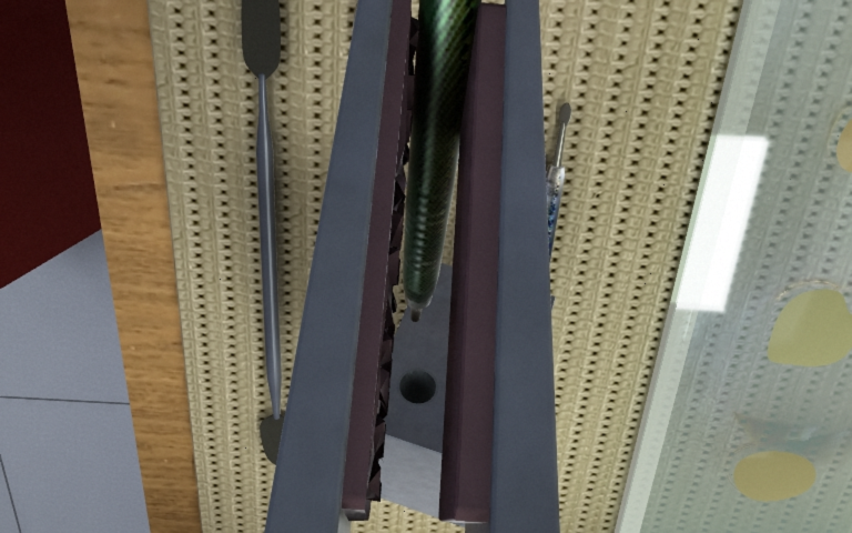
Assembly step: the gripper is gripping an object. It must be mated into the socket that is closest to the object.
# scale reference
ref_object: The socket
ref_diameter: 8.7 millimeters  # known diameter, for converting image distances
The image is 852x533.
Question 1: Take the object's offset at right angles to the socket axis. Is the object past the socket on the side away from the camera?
No
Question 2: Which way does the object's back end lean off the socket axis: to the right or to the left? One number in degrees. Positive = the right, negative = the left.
1
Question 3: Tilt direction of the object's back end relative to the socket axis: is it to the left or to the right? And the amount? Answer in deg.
Right, 1°
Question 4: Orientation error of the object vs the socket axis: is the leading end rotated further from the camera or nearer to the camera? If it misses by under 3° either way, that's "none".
none
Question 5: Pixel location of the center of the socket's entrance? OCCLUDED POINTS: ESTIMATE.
[417, 386]
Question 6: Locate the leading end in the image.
[415, 319]
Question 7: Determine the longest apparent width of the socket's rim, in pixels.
37 px
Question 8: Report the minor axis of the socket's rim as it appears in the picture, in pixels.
33 px
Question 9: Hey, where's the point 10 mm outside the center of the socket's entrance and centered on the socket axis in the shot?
[419, 367]
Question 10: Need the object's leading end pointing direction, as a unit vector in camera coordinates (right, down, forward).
[-0.06, 0.57, 0.82]
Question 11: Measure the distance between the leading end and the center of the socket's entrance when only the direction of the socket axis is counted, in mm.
34.0 mm
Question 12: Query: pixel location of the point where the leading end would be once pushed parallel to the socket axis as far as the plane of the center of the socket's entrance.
[410, 394]
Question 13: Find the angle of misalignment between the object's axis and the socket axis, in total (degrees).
1°
